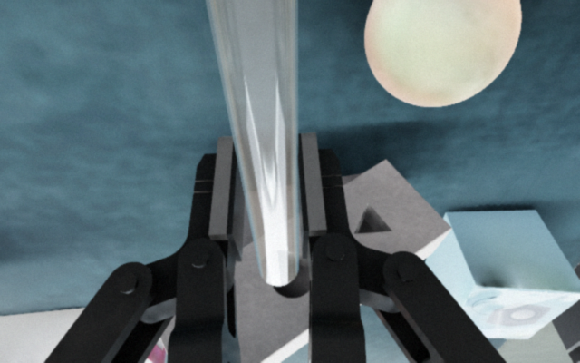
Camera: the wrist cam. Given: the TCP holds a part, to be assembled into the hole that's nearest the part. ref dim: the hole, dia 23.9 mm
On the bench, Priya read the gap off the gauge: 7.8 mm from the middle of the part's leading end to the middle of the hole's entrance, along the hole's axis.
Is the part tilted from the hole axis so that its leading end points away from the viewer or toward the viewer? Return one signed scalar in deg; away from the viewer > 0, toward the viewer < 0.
-7
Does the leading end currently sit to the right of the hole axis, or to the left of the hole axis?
Left
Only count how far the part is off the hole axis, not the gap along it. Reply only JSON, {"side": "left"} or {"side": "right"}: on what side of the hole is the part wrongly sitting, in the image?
{"side": "left"}
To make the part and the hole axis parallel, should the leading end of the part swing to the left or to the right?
Right
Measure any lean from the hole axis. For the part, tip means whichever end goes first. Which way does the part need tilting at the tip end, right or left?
Right
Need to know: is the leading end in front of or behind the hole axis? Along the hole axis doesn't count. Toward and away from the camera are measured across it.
Behind
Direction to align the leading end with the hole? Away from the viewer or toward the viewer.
Toward
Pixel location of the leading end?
(279, 267)
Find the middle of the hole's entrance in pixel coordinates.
(292, 274)
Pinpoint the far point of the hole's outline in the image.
(287, 252)
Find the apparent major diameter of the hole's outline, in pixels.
46 px
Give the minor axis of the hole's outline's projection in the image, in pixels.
45 px
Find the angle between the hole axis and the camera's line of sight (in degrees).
16 deg
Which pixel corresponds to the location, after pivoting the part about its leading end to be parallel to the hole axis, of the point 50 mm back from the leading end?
(267, 228)
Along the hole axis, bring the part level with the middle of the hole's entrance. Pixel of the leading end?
(280, 271)
